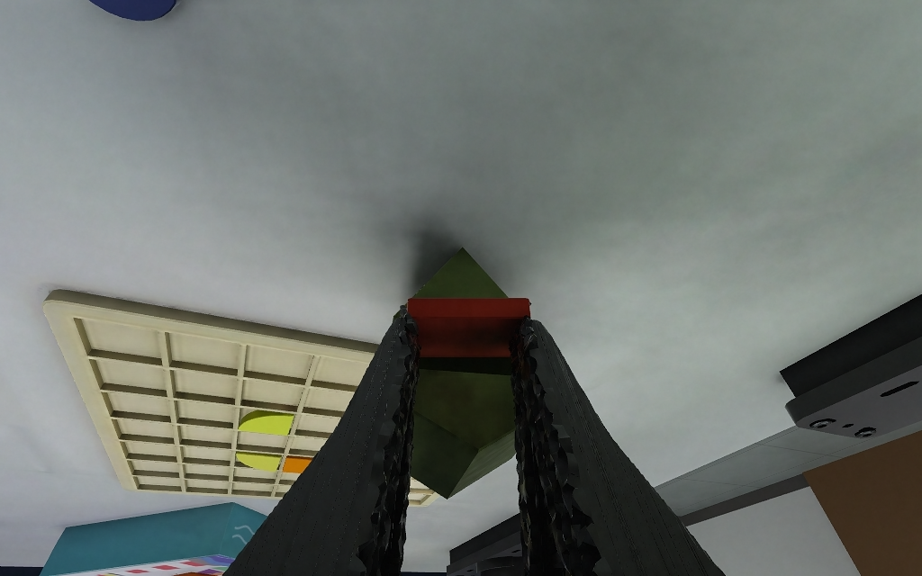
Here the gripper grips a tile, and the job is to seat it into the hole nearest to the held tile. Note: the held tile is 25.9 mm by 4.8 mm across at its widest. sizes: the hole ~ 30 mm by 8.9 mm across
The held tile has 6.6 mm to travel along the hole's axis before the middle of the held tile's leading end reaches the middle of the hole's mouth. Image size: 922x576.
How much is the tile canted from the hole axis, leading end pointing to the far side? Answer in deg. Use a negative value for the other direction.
+17.9

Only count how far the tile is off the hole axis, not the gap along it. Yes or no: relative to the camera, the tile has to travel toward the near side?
No

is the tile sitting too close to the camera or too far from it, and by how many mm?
too close to the camera, 2.7 mm

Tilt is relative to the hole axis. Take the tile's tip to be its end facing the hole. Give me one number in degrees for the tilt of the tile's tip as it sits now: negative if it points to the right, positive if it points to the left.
-4.5°

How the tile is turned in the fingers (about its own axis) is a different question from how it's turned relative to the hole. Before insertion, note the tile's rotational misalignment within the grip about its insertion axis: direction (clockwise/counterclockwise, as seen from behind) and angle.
Counterclockwise, 1.5°
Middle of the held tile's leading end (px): [463, 348]
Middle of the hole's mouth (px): [471, 358]
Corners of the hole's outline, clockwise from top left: [418, 341], [520, 349], [524, 376], [417, 368]
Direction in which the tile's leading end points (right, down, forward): [-0.04, 0.46, 0.89]
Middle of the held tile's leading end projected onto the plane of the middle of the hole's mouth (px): [458, 362]
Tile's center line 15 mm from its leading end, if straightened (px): [478, 313]
